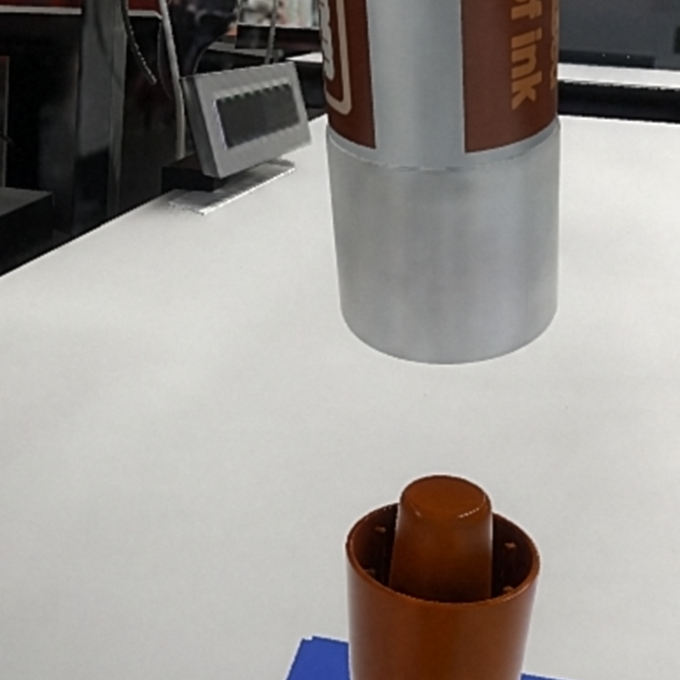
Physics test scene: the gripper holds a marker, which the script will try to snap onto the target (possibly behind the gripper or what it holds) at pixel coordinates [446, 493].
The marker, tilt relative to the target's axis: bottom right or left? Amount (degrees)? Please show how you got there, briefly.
Bottom at [448, 302]
20 mm back along its center line: [440, 73]
If it were straight, that would be at [464, 60]
The difference has a component of 22.7 px left
At about 12.98 px/mm, that's 22.7 / 12.98 = 1.7 mm
Its back end leans asin(1.7 / 20) = 5° that way, so its bottom points right
Final answer: right, 5°

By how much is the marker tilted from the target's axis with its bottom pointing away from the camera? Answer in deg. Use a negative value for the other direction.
15

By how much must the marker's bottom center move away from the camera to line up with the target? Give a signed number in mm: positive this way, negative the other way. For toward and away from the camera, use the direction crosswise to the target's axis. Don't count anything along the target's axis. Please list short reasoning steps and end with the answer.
Bottom at [448, 302], target at [446, 493]
Gap along the axis ≈ 21.9 mm
Pushed straight on, it lands at [431, 546]
Its miss has a component of 54.1 px towards the camera
Scale that way ≈ 5.71 px/mm
Offset = 54.1 / 5.71 = 9.5 mm
Final answer: 9.5
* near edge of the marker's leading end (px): [446, 366]
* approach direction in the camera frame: [-0.06, 0.99, 0.15]
